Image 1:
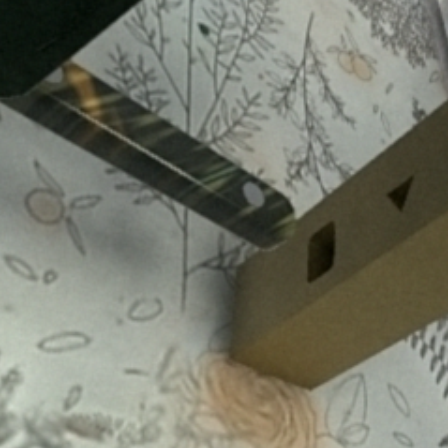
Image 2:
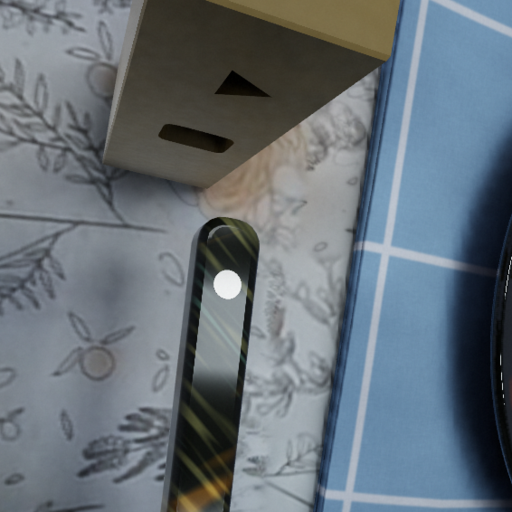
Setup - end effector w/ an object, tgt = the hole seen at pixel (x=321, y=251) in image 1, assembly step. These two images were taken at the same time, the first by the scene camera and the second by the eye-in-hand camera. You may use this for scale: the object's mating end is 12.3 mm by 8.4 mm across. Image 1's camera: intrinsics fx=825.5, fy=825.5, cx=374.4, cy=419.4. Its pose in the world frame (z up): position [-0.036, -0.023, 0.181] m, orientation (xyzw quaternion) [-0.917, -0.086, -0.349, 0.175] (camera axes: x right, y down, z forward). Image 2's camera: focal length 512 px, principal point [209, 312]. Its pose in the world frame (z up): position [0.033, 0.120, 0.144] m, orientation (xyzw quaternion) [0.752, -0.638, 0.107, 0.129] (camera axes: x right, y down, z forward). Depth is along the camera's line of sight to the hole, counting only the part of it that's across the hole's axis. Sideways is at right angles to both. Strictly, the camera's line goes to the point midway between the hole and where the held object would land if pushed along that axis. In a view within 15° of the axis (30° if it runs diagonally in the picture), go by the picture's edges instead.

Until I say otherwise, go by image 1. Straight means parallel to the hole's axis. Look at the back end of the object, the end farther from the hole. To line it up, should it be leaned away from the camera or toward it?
Away
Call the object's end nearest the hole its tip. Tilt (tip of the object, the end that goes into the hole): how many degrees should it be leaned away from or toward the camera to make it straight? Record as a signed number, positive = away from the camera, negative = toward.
-5°
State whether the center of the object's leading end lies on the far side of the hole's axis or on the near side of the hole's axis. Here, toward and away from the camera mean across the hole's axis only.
Near side
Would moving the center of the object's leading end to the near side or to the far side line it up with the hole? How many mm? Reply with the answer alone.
Far side, 11.4 mm
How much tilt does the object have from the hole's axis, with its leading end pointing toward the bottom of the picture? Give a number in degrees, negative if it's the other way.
3
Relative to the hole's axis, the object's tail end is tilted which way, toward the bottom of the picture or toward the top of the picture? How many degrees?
Up, 3 deg
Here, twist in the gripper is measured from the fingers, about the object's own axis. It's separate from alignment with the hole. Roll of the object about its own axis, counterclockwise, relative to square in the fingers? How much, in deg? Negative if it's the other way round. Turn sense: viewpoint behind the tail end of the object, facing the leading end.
-6
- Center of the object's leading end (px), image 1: [286, 230]
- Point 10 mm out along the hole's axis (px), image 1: [288, 234]
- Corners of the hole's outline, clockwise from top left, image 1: [308, 238], [335, 217], [334, 266], [306, 286]
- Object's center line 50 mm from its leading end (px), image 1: [83, 108]
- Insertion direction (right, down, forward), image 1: [0.74, 0.28, 0.61]
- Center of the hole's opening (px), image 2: [195, 139]
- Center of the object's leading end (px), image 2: [227, 221]
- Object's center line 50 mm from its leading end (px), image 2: [198, 481]
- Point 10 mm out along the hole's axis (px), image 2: [187, 186]
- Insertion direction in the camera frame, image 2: [0.17, -0.99, 0.00]
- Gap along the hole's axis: 16.8 mm
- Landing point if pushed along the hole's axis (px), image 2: [242, 136]
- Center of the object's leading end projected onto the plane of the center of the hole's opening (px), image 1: [343, 260]
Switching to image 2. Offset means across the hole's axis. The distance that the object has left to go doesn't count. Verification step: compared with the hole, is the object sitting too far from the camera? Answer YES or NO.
NO
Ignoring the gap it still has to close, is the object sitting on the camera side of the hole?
Yes
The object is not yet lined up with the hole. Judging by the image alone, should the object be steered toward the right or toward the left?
Toward the left
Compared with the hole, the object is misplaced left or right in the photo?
Right
